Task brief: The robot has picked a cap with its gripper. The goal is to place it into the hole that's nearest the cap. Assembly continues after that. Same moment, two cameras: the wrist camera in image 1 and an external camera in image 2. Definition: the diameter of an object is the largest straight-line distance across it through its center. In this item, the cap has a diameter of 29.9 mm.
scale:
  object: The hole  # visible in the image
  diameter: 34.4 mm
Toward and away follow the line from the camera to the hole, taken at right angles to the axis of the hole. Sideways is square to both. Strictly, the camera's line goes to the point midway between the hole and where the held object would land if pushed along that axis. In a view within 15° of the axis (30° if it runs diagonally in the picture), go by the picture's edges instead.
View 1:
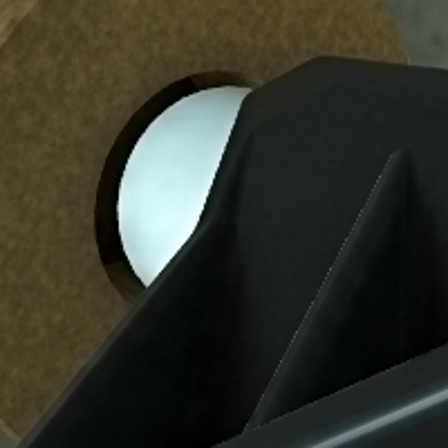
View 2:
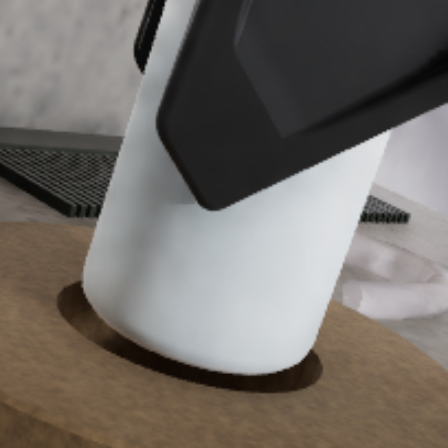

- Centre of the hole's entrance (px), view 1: (208, 197)
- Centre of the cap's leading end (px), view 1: (212, 195)
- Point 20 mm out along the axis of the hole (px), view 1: (293, 237)
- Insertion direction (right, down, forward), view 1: [-0.56, -0.06, 0.83]
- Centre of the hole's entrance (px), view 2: (191, 331)
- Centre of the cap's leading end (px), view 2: (194, 321)
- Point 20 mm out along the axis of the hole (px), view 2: (236, 182)
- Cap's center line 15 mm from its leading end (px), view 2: (230, 212)
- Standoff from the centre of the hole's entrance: 1.6 mm
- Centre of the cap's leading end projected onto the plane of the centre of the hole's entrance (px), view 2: (190, 333)
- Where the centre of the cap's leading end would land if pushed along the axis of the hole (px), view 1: (206, 192)
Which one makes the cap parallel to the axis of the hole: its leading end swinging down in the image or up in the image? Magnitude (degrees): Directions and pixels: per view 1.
Up, 1 degree
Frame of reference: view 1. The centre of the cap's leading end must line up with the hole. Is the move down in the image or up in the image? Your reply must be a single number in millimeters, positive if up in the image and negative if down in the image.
-0.5
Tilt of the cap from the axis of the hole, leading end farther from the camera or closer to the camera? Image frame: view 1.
Farther
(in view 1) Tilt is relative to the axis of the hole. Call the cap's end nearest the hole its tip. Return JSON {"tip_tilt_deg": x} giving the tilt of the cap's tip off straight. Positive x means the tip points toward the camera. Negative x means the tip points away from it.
{"tip_tilt_deg": -4}
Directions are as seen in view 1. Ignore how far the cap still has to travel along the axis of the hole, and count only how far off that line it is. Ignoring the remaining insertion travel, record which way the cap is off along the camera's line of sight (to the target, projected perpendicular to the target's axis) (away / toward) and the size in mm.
Toward, 0.6 mm
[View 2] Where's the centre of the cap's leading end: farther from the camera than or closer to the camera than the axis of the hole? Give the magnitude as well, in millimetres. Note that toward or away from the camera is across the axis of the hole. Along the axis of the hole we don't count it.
Closer, 0.8 mm
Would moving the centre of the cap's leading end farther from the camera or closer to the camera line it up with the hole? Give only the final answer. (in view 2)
Farther
